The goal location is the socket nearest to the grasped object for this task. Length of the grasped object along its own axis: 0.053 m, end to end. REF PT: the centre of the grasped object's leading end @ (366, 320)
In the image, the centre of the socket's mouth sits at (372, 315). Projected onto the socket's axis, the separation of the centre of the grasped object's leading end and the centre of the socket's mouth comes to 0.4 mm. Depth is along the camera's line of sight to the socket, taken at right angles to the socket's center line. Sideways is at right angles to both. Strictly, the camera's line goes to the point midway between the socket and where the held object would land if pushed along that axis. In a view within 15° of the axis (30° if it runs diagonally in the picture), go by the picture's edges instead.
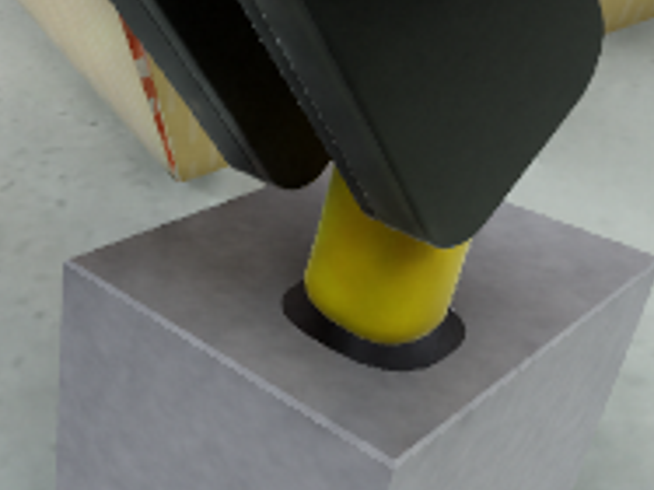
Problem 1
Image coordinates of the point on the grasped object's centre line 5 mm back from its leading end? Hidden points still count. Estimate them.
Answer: (380, 272)

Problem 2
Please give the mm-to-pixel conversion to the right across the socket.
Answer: 10.9

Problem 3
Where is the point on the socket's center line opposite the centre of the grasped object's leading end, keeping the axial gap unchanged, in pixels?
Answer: (373, 311)

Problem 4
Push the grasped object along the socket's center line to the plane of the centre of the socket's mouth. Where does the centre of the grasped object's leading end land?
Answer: (365, 324)

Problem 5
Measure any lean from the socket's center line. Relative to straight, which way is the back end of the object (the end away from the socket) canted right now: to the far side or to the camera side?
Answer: Far side

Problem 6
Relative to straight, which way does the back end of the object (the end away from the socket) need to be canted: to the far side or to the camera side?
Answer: Camera side

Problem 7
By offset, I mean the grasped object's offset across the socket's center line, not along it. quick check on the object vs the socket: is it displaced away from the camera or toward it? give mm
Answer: toward the camera, 2.1 mm

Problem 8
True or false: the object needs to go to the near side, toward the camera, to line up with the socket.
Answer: False

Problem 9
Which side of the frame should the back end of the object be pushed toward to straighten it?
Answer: Left

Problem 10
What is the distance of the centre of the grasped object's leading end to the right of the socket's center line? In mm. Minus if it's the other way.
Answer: -0.5

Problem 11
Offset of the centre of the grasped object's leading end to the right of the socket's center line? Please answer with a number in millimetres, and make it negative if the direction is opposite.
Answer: -0.5

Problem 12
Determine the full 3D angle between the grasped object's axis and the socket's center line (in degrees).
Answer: 8 deg
